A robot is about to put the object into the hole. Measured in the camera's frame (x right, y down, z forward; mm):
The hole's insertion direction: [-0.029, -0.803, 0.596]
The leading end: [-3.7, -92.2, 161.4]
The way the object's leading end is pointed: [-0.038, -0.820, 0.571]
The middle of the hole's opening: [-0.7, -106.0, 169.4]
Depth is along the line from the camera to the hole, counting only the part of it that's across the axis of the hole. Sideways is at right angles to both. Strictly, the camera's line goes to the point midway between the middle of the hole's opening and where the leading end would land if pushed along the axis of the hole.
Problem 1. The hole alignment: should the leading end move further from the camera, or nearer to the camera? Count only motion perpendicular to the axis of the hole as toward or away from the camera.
Nearer

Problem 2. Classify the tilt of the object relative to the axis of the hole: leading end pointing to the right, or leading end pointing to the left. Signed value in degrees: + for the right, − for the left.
0

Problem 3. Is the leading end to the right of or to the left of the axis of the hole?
Left

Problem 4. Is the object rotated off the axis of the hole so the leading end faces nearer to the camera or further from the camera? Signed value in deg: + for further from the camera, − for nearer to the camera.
-2
